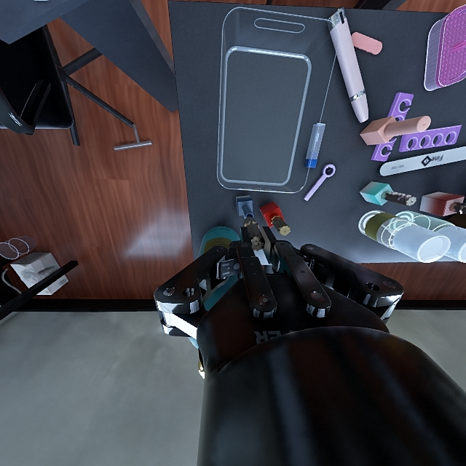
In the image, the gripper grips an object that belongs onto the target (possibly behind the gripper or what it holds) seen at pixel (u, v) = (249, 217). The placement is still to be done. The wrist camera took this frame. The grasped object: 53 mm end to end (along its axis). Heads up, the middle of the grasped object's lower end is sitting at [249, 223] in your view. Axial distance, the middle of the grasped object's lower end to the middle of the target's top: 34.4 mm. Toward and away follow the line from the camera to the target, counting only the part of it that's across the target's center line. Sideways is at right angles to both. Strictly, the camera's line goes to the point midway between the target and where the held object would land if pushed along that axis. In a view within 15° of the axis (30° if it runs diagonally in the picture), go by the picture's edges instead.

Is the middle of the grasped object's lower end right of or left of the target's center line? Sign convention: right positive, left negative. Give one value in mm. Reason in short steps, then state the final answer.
Leading end at [249, 223], target at [249, 217]
Gap along the axis ≈ 34.4 mm
Pushed straight on, it lands at [246, 214]
Its miss has a component of 2.0 px left
Scale that way ≈ 0.72 px/mm
Offset = 2.0 / 0.72 = 2.8 mm
=> -2.8
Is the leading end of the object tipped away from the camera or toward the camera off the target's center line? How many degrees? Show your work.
If it were straight, the object would be seen about 22° from end-on
It's seen about 23° from end-on
Its tail end leans 23 - 22 = 1° away from the camera, so its leading end points toward the camera
=> Toward, 1°
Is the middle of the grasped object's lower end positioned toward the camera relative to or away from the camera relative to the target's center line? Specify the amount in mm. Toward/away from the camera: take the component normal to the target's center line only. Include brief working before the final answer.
Leading end at [249, 223], target at [249, 217]
Gap along the axis ≈ 34.4 mm
Pushed straight on, it lands at [246, 214]
Its miss has a component of 3.7 px toward the camera
Scale that way ≈ 0.67 px/mm
Offset = 3.7 / 0.67 = 5.5 mm
=> Toward, 5.5 mm
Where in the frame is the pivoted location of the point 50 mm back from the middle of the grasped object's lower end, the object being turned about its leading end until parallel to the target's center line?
[256, 241]
